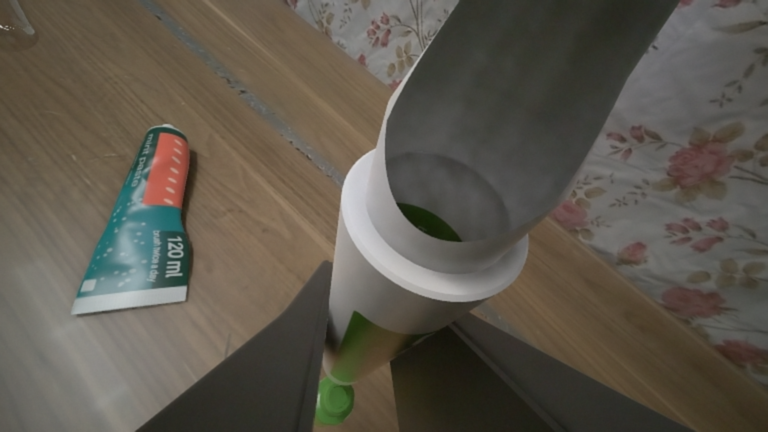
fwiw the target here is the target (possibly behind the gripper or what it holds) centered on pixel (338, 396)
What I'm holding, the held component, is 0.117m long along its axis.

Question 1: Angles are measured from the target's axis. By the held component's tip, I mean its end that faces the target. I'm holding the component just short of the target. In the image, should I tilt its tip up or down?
Down

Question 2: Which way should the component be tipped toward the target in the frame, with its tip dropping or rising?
dropping

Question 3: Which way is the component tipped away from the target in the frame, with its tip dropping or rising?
rising

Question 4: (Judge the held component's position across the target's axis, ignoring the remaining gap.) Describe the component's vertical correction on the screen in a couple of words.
Move it down

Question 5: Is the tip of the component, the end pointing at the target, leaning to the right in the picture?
Yes

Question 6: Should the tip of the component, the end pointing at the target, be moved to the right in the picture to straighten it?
No

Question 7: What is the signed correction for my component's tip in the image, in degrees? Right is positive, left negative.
-9°
